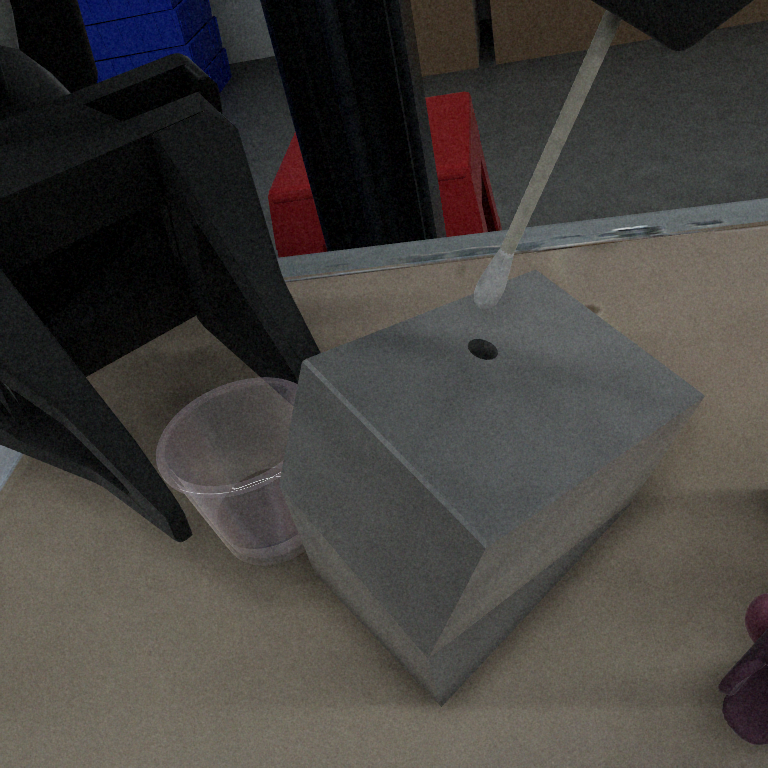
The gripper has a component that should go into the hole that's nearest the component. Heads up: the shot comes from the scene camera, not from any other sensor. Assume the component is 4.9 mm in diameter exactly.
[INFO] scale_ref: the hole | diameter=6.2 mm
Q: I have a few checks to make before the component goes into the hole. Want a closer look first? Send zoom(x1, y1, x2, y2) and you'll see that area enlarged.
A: zoom(330, 150, 580, 400)
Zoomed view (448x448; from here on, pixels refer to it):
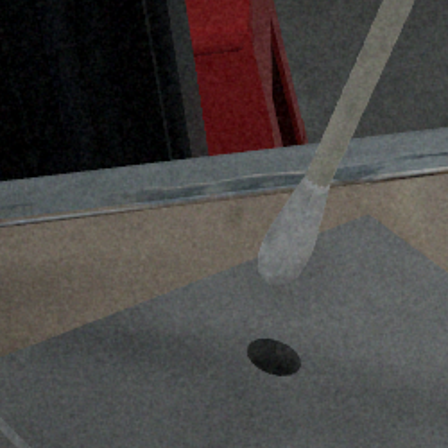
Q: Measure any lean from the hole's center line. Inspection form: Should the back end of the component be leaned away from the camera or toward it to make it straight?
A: The back end should be leaned 5° away from the camera.
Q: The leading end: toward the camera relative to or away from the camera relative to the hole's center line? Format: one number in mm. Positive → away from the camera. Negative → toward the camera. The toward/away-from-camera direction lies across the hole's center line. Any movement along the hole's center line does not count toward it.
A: -3.9
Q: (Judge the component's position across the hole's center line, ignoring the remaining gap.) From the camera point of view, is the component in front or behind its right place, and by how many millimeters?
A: In front, 3.9 mm
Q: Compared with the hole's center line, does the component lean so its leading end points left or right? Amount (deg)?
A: left, 3 degrees
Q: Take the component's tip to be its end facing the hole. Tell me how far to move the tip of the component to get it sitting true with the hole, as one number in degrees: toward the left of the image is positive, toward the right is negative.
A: -3°
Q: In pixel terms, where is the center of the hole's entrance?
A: (273, 356)
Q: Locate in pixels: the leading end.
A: (270, 283)
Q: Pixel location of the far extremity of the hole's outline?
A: (279, 341)
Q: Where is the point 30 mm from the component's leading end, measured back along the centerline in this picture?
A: (383, 34)
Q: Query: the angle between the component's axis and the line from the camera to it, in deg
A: 51 degrees
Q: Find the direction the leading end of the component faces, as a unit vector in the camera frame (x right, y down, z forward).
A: [-0.23, 0.64, 0.73]
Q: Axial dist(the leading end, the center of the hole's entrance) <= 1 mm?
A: no
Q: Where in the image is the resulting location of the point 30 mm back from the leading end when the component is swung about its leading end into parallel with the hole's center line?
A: (371, 16)
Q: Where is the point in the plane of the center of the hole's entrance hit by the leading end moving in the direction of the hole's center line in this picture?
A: (239, 367)
